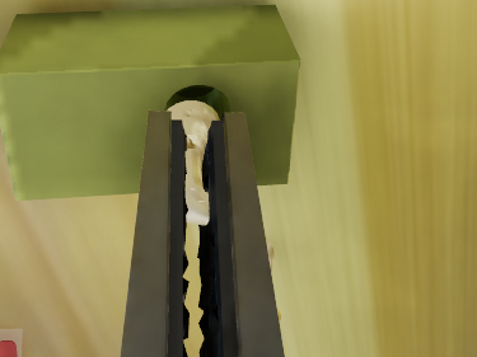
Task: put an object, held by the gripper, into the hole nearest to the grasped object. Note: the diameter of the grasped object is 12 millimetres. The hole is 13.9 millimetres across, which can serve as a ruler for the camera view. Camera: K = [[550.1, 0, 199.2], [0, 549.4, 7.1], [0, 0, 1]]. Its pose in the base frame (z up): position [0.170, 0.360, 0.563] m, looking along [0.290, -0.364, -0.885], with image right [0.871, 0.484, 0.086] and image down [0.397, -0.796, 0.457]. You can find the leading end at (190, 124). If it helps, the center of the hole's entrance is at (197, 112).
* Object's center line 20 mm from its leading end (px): (194, 198)
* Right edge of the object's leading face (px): (220, 121)
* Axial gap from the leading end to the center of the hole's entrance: 4.1 mm
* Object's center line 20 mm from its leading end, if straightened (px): (198, 201)
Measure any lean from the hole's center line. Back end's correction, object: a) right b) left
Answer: a
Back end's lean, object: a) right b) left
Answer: b
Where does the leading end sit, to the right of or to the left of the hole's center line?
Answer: Left
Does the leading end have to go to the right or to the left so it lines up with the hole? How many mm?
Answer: Right, 1.8 mm
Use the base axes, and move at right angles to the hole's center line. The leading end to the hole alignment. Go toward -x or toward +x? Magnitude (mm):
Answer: +x, 1.7 mm
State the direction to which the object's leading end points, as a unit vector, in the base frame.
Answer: [0.04, -0.01, -1.00]
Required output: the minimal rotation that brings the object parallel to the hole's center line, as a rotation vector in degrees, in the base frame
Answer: [0, 2, 0]
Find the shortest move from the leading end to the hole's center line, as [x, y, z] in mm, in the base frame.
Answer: [1.7, 0.7, 0.0]
